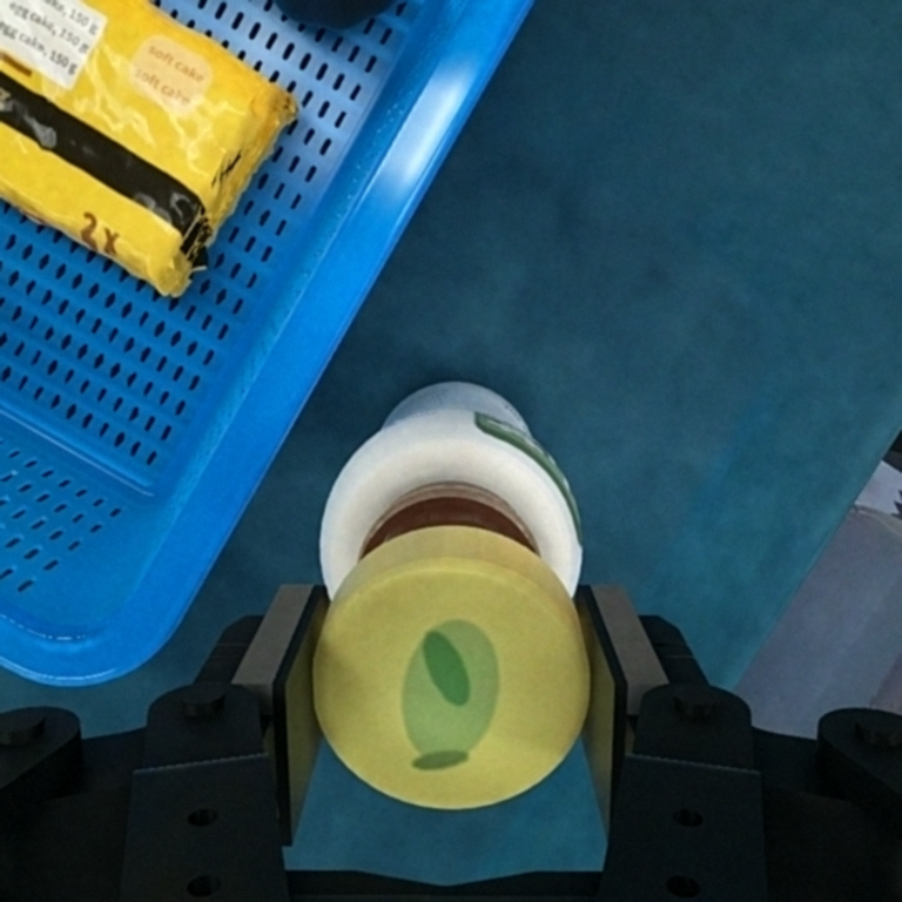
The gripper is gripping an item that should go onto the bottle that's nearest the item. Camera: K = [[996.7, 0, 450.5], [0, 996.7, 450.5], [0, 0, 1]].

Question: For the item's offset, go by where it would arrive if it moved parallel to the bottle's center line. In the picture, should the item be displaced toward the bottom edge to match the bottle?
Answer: Yes
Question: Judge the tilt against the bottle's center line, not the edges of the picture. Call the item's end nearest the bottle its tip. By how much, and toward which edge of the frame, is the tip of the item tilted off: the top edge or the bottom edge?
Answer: 10° toward the top edge
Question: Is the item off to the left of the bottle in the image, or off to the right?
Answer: It's off to the right.
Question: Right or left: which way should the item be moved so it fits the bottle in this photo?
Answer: left
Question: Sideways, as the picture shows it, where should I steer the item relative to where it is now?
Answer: Further left
